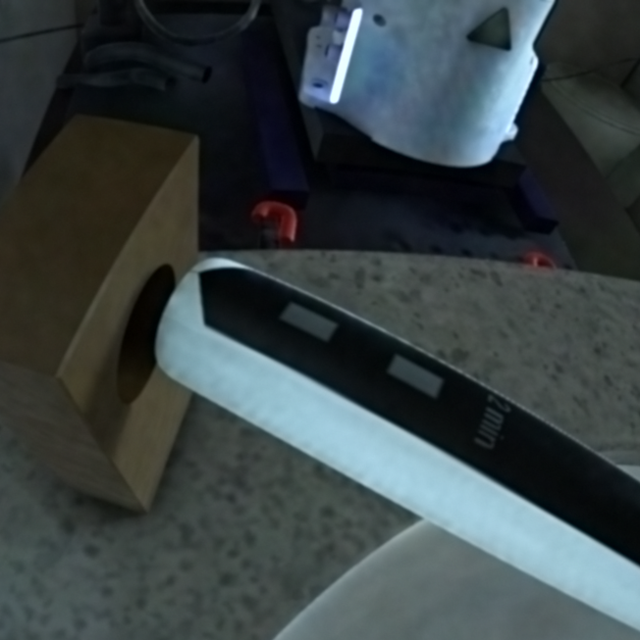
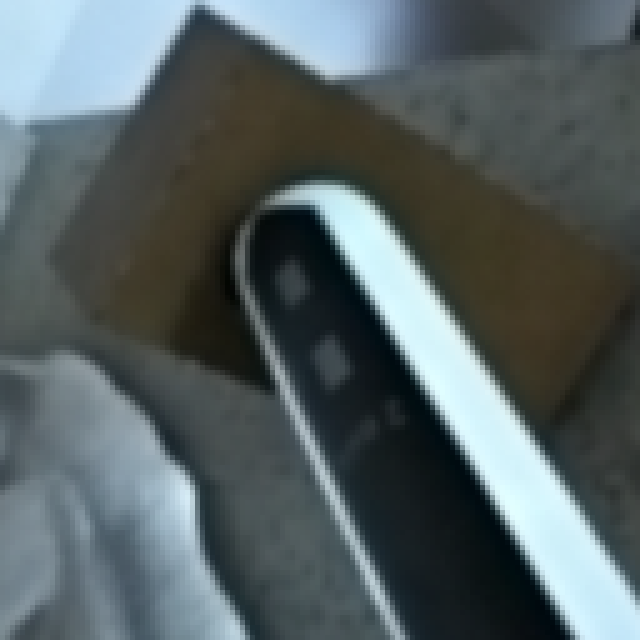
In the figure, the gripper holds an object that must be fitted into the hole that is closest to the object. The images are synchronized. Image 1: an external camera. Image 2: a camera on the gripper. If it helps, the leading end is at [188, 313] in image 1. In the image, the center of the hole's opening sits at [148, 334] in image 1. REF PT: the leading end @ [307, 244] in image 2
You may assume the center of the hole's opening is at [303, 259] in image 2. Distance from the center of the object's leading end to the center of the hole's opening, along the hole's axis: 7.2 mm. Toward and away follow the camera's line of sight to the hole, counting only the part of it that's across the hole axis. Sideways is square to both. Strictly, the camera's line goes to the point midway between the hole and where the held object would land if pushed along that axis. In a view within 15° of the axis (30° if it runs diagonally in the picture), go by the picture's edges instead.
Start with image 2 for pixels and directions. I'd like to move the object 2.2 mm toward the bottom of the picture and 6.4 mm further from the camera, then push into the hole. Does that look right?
Not yet. Swing the object's tail end 11.9° toward the top of the picture, pivoting on its leading end. Then make that move, and guide it straight in.
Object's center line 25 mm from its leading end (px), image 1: [312, 372]
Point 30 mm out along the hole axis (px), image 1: [298, 381]
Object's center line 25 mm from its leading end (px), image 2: [356, 336]
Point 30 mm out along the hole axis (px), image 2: [394, 341]
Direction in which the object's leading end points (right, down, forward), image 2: [-0.28, -0.52, 0.81]
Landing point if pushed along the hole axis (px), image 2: [287, 227]
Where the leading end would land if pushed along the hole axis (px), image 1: [152, 303]

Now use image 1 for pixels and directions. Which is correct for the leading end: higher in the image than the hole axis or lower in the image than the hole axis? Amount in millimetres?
5.8 mm higher

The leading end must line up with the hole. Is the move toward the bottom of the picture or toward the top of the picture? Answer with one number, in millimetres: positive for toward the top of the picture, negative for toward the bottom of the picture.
-5.8
